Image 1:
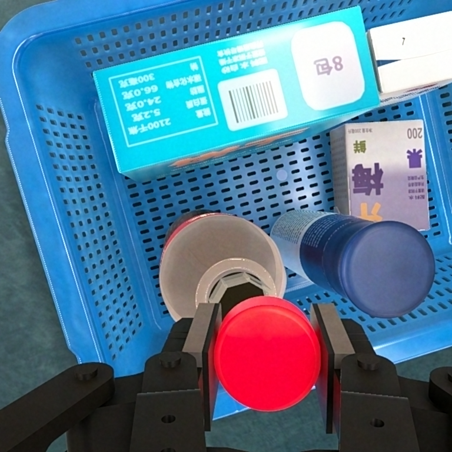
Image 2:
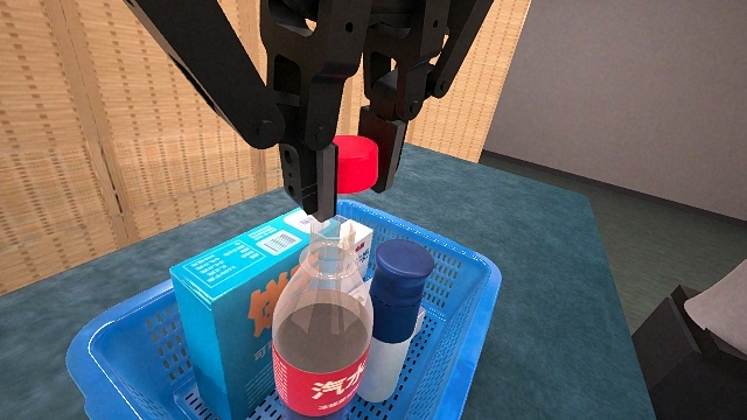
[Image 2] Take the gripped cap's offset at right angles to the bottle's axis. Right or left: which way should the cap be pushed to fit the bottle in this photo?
It should be pushed to the left.

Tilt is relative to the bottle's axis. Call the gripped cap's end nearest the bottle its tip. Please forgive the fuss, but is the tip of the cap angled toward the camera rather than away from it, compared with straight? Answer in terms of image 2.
No

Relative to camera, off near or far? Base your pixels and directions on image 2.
Near

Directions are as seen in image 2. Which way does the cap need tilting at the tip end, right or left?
Left

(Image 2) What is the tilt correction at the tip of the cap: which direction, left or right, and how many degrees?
Left, 7.9°

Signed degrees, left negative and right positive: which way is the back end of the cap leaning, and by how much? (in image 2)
-7.9°
